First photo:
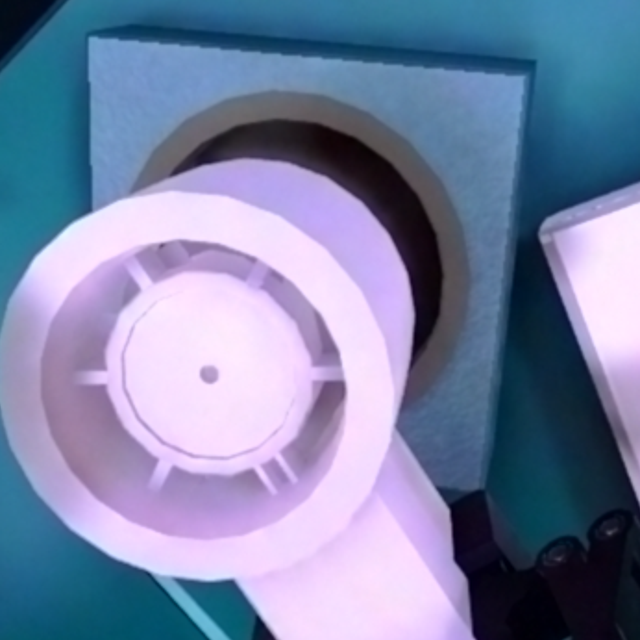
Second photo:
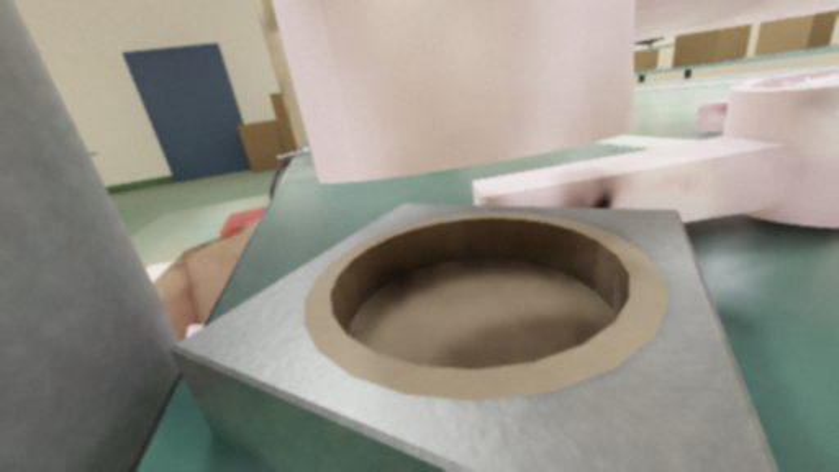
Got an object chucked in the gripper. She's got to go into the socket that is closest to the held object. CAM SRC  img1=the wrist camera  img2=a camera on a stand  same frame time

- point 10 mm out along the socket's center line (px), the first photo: (276, 288)
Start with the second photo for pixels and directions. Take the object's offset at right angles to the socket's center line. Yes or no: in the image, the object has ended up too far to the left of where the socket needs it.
No
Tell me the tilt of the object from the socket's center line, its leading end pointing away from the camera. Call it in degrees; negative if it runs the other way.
-6
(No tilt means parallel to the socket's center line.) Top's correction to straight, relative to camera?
6° toward the camera.
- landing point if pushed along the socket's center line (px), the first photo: (292, 280)
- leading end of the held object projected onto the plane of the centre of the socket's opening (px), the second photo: (474, 265)
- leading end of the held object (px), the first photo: (256, 318)
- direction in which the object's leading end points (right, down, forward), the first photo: [0.11, -0.27, 0.96]
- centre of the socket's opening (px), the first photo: (289, 275)
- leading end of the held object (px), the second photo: (464, 154)
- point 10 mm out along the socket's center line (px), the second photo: (465, 227)
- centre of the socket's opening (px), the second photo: (469, 266)
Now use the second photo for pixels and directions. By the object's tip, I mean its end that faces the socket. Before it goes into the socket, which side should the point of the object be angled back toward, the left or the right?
It should be angled back toward the left.
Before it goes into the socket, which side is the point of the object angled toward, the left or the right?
It's angled toward the right.
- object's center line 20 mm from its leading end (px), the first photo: (233, 346)
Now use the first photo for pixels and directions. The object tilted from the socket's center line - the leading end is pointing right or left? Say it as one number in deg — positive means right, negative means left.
-5
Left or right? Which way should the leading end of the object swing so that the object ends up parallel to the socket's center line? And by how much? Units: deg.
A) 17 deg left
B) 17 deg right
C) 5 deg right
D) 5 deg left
C
